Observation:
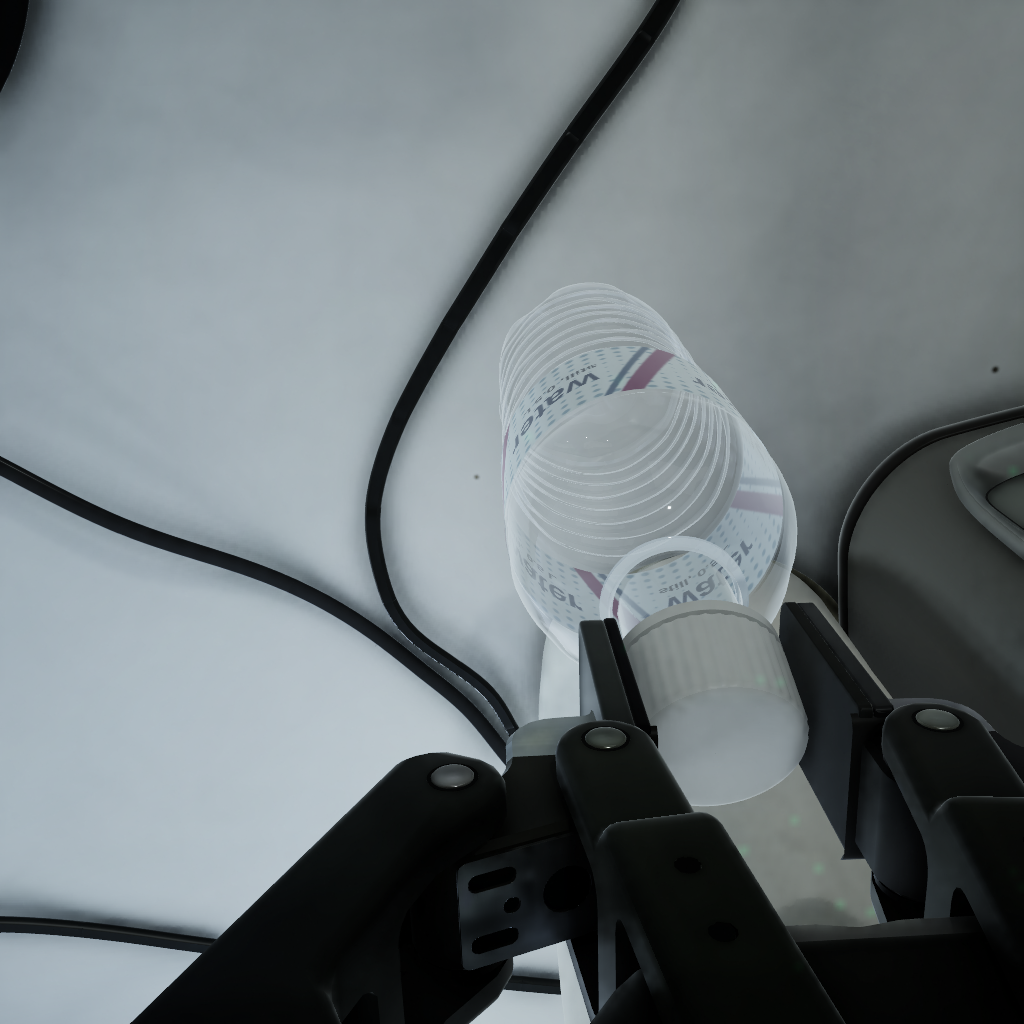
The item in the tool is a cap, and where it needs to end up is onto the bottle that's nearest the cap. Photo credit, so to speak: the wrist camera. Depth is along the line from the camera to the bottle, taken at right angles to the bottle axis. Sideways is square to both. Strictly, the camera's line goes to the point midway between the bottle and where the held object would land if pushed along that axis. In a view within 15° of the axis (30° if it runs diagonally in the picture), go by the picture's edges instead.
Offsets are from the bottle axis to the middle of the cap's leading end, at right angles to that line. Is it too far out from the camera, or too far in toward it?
Too far in toward the camera, 6.7 mm.
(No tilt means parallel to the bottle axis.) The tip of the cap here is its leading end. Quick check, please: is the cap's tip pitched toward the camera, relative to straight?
Yes
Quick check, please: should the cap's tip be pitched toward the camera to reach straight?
No
